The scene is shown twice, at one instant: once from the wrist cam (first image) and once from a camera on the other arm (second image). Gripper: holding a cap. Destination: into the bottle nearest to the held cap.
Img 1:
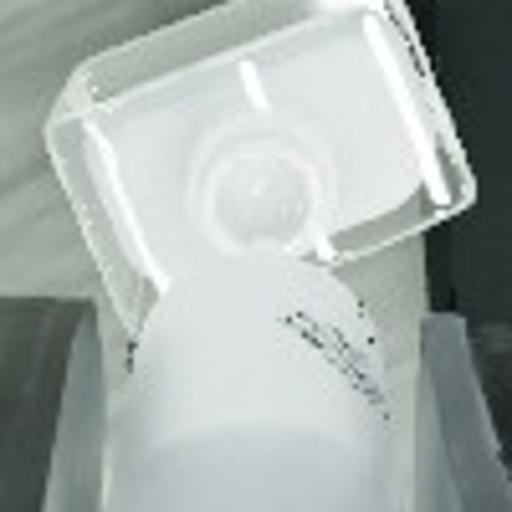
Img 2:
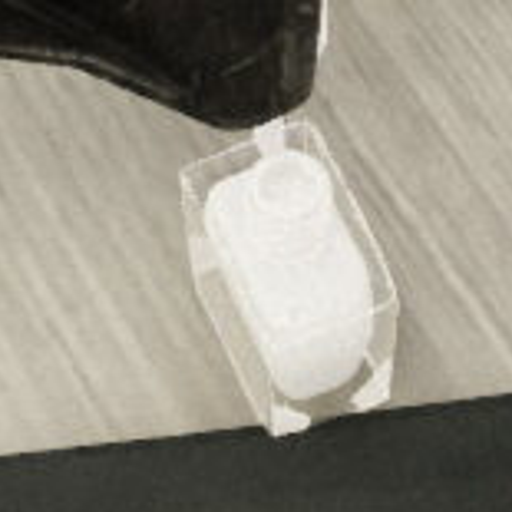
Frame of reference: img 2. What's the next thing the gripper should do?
Shift the cap 2 mm to the right. Then guide it straight in.
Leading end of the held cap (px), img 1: [261, 252]
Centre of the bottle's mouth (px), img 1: [262, 203]
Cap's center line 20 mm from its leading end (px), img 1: [259, 336]
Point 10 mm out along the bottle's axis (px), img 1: [263, 235]
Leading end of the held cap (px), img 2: [270, 153]
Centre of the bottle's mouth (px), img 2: [286, 182]
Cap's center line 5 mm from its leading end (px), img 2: [269, 132]
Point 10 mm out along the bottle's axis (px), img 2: [285, 142]
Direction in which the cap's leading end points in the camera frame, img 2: [0.13, 0.35, 0.93]
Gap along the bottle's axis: 7 mm
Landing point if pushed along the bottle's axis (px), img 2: [271, 182]
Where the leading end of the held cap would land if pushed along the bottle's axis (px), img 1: [260, 228]

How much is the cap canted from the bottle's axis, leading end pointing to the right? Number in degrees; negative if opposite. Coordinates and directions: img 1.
1
